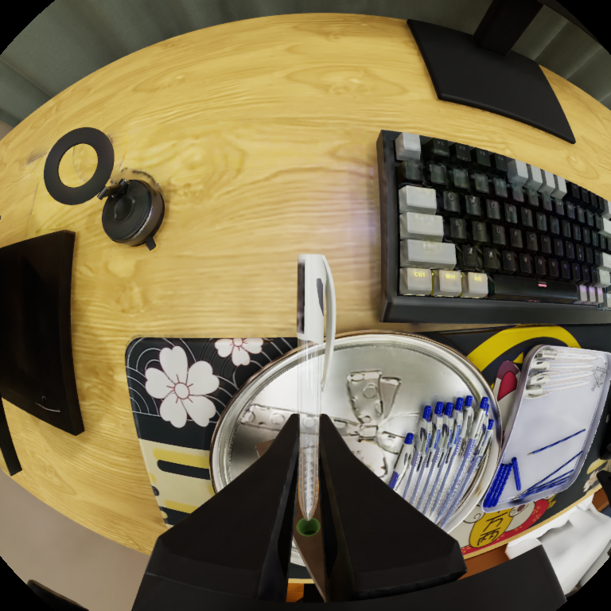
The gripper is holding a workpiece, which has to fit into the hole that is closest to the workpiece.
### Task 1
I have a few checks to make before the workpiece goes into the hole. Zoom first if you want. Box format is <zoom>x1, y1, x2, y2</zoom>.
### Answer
<zoom>260, 450, 360, 550</zoom>
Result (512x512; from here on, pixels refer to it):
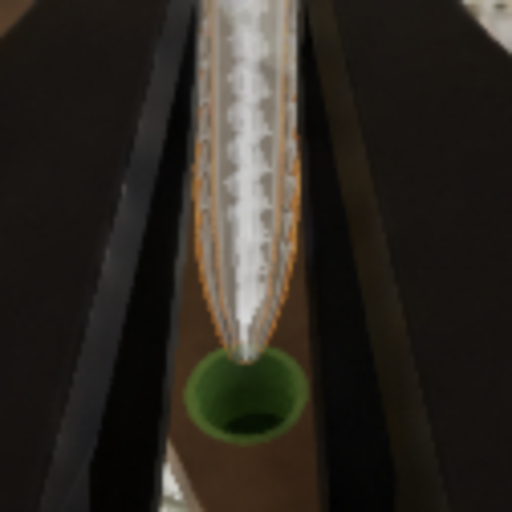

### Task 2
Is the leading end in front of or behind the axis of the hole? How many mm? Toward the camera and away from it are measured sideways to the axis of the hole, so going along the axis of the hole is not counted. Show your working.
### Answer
Leading end at x=244, y=351, hole at x=246, y=392
Gap along the axis ≈ 0.5 mm
Pushed straight in, it lands at x=244, y=354
Its miss has a component of 38.6 px away from the viewer
Scale that way ≈ 8.21 px/mm
Offset = 38.6 / 8.21 = 4.7 mm
Final answer: Behind, 4.7 mm

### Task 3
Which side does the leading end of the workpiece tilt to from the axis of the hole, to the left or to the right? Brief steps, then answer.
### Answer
Leading end at x=244, y=351
30 mm back along its center line: x=247, y=169
If it were straight, that would be at x=216, y=208
The difference has a component of 38.5 px to the right
At about 11.49 px/mm, that's 38.5 / 11.49 = 3.4 mm
Its tail end leans asin(3.4 / 30) = 7° that way, so its leading end points to the left
Final answer: Left

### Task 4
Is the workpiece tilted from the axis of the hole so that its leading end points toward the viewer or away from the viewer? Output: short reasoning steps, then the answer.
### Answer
Leading end at x=244, y=351
30 mm back along its center line: x=247, y=169
If it were straight, that would be at x=216, y=208
The difference has a component of 36.2 px away from the viewer
At about 9.05 px/mm, that's 36.2 / 9.05 = 4.0 mm
Its tail end leans asin(4.0 / 30) = 8° that way, so its leading end points toward the viewer
Final answer: Toward
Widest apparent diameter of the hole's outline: 103 px
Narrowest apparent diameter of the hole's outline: 84 px
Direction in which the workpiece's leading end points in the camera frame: [0.00, 0.98, 0.18]
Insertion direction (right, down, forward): [0.09, 0.94, 0.33]
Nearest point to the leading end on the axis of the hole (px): x=245, y=390
